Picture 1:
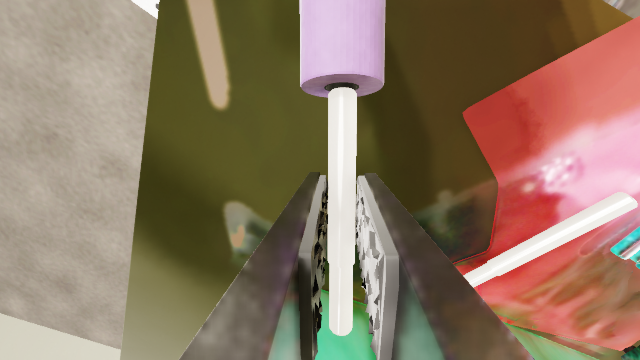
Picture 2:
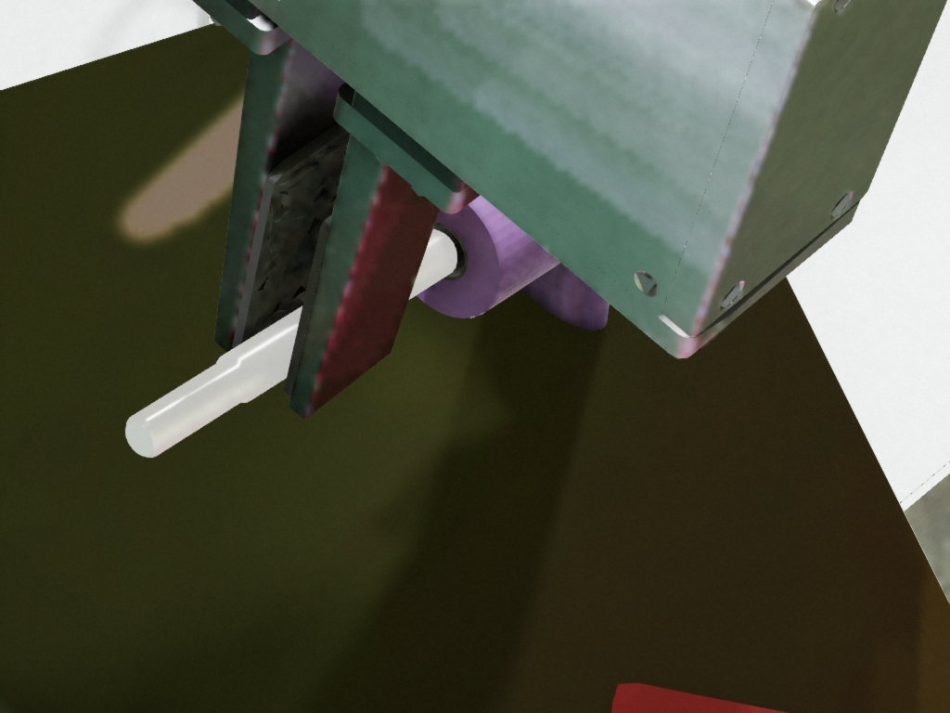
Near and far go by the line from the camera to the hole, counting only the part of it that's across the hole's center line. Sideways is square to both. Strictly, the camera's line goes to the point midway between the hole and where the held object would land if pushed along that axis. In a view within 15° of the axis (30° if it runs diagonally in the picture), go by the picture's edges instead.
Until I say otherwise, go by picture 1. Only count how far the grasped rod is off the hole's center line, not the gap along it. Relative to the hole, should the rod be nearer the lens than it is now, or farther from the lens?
Farther
